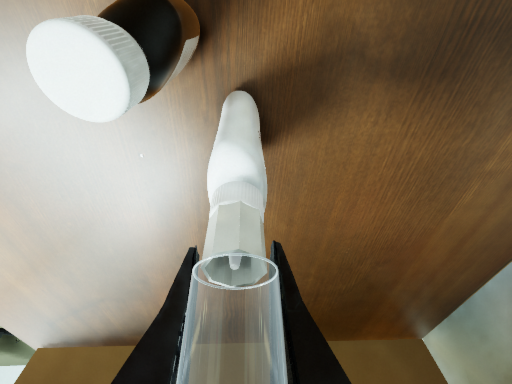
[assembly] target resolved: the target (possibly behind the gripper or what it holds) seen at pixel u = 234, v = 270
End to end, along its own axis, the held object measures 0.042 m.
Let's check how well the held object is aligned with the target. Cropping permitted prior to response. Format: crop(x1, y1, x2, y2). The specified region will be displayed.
crop(140, 164, 360, 384)
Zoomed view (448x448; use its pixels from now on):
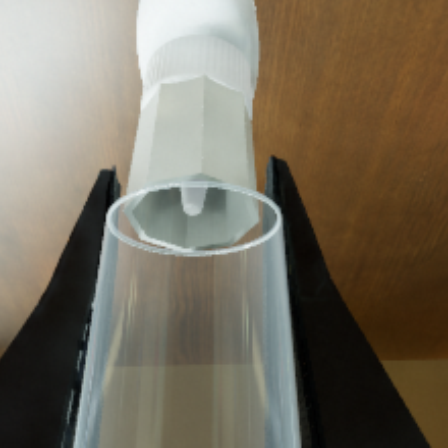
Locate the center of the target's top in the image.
(192, 216)
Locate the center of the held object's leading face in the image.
(195, 221)
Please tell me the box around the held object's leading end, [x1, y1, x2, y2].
[106, 180, 282, 252]
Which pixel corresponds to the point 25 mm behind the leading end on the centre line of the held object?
(190, 390)
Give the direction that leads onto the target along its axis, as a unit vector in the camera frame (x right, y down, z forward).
[-0.03, -0.61, 0.79]
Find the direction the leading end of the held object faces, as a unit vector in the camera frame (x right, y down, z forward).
[-0.03, -0.75, 0.66]
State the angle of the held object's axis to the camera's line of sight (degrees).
67 degrees
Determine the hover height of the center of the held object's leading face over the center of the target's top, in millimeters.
3.5 mm
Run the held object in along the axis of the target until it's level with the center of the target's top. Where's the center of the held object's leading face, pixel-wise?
(195, 204)
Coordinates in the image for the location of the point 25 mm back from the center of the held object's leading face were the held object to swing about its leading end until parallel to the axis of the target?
(189, 382)
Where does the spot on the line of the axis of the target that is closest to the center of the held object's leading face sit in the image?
(191, 232)
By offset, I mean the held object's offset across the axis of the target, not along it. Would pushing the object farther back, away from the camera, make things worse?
No
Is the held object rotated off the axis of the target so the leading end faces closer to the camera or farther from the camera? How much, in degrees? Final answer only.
closer, 10 degrees
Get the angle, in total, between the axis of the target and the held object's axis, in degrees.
10 degrees
